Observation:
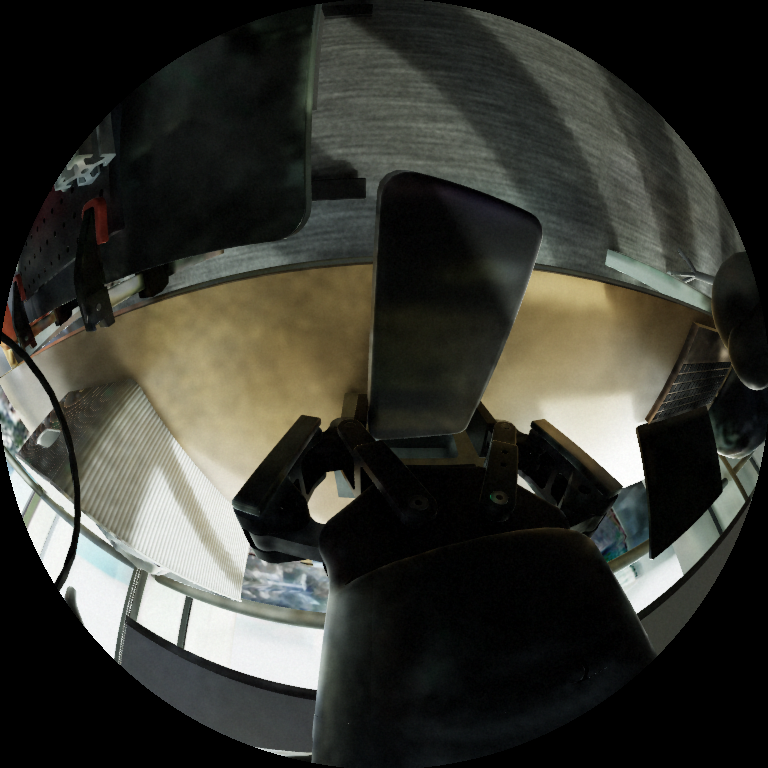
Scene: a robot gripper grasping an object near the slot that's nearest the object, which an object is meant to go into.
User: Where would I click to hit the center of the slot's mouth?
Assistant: (410, 445)
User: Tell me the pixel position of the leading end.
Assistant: (415, 425)
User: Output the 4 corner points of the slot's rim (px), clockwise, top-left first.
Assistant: (363, 431), (453, 433), (459, 457), (362, 457)
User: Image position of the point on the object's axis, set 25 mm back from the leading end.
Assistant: (421, 402)
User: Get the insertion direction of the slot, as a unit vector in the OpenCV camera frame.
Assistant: [-0.05, 0.79, 0.61]
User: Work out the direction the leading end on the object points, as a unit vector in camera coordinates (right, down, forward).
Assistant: [-0.04, 0.67, 0.75]
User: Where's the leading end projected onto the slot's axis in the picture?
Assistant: (414, 425)
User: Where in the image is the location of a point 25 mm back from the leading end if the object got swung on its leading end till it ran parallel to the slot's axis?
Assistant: (421, 396)
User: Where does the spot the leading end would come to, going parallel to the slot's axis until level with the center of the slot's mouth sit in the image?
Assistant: (412, 445)
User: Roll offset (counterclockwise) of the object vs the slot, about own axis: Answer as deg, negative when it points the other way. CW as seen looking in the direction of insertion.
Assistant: +5
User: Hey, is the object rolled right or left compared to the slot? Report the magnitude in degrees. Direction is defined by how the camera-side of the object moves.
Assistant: 5° right
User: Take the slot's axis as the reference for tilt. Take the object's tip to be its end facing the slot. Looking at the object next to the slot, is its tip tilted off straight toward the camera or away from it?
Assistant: Its tip is tilted off away from the camera.
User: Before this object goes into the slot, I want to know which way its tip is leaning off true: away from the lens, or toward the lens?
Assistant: Away from the lens
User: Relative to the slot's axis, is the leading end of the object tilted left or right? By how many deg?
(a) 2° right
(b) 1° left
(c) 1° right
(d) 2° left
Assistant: d
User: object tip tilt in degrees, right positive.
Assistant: -2
